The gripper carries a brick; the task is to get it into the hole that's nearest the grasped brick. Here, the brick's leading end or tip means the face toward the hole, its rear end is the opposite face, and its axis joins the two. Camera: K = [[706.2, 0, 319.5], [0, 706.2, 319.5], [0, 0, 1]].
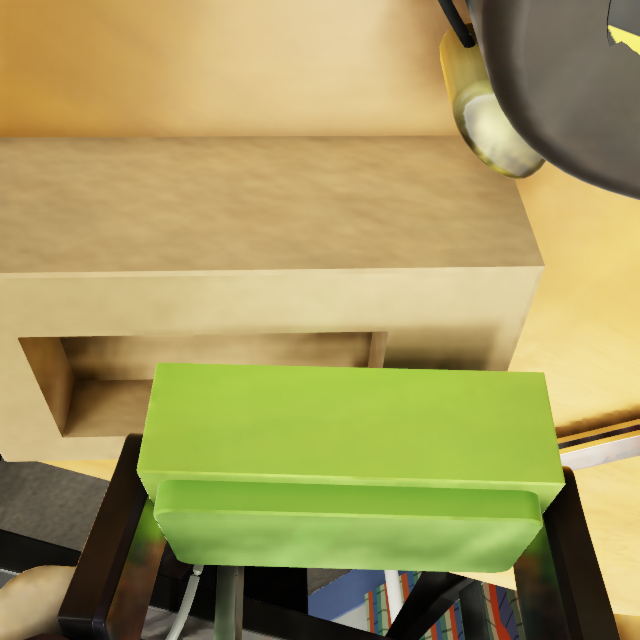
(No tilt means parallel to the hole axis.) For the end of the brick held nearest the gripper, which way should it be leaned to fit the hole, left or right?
right
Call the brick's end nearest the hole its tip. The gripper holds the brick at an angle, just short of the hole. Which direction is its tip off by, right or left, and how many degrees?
Right, 3.7 degrees
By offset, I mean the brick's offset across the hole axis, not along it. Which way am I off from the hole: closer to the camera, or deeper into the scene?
Closer to the camera.
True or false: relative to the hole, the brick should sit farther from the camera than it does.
True
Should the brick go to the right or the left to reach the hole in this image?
The left
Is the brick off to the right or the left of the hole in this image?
The right
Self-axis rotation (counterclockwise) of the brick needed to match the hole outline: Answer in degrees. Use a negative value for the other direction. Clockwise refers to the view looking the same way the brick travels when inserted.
-1.0
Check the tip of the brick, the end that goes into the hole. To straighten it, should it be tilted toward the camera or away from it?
Away from it
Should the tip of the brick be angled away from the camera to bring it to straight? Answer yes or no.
yes
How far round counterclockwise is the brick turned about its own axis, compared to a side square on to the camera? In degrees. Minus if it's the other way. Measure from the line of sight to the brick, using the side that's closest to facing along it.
-1.5
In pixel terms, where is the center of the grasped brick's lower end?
(345, 412)
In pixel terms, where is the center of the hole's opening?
(212, 388)
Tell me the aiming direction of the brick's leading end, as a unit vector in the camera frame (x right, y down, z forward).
[0.03, -0.81, 0.58]
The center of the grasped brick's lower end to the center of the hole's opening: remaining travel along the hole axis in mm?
8 mm
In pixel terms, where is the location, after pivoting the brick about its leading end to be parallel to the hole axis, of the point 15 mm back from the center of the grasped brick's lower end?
(351, 487)
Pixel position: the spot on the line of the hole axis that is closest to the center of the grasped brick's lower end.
(209, 425)
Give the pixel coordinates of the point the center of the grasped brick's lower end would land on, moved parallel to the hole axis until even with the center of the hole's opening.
(342, 375)
